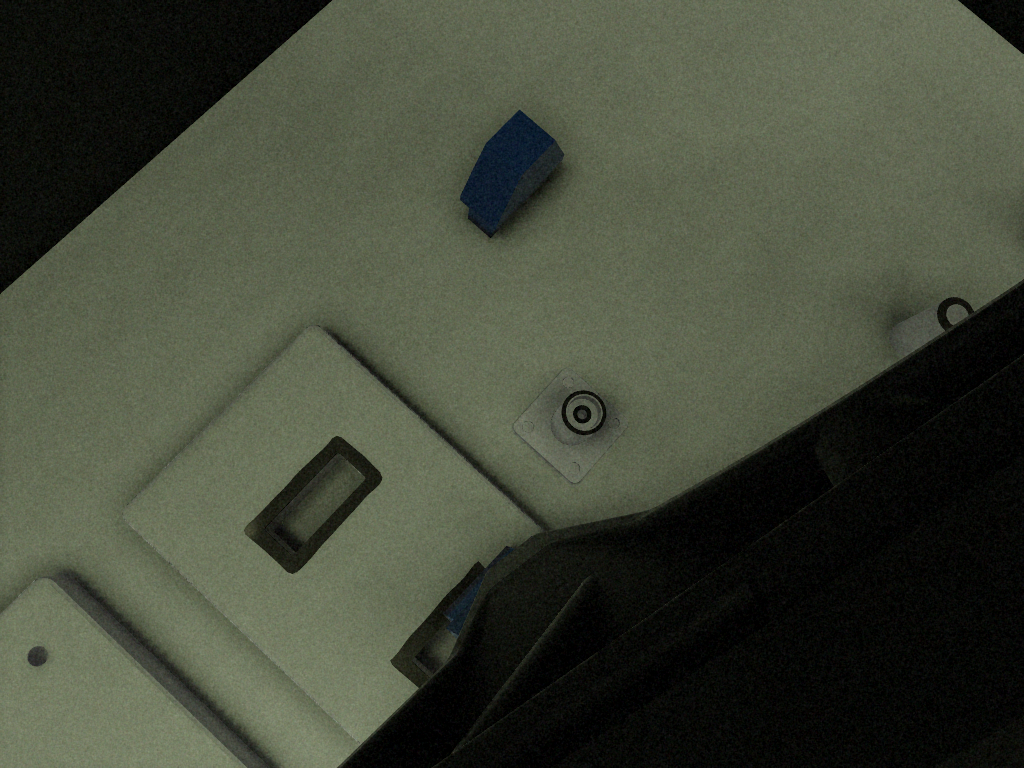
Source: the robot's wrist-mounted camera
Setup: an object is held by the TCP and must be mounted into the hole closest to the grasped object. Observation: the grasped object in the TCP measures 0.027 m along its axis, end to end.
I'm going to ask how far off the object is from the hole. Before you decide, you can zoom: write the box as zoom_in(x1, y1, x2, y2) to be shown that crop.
zoom_in(320, 470, 600, 750)
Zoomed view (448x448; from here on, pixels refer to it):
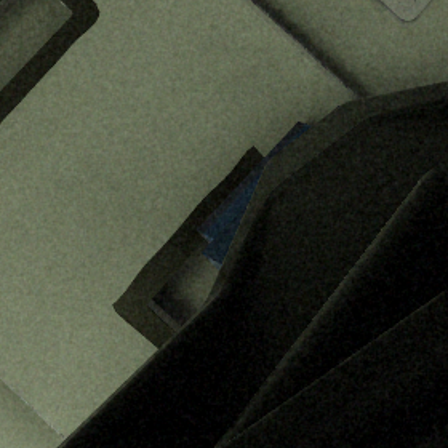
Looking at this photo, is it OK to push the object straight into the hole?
No. Tilt the object's tail end 18 degrees left and 8 degrees toward the top of the picture, pivoting on its leading end. Shift the object 4 mm left and 8 mm toward the bottom of the picture. Then slide it straight in.
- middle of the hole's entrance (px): (233, 272)
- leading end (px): (271, 199)
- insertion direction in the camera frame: [-0.09, 0.20, 0.98]
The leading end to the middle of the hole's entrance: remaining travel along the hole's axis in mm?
Can't tell exactly when looking along the axis: roughly 0 to 13 mm. A side view would help.
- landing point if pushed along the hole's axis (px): (268, 198)
